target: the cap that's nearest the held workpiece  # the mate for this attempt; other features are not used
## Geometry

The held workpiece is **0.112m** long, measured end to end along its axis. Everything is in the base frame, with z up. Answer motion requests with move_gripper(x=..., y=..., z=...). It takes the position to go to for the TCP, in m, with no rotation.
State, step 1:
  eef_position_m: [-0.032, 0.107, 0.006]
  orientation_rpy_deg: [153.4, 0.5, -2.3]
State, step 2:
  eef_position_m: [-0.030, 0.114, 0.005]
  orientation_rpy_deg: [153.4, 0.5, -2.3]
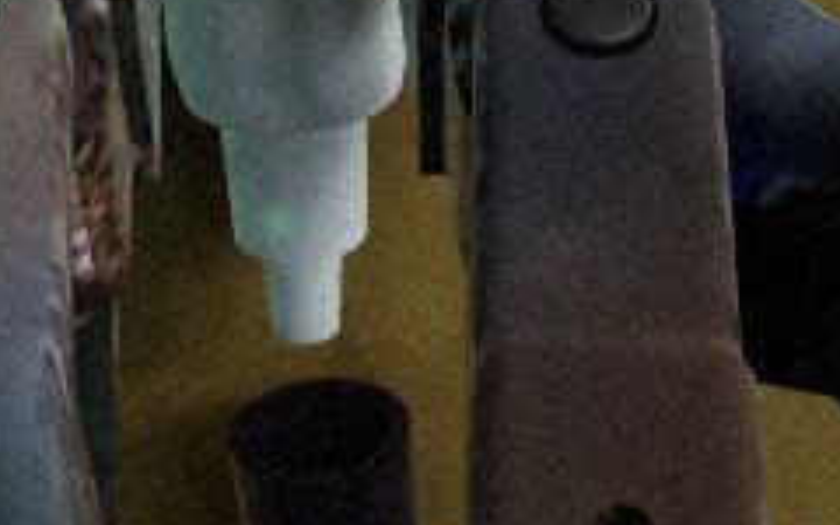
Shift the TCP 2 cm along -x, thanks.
move_gripper(x=-0.050, y=0.114, z=0.005)

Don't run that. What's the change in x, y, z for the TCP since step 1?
[0.002, 0.007, -0.001]

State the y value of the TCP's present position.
0.114
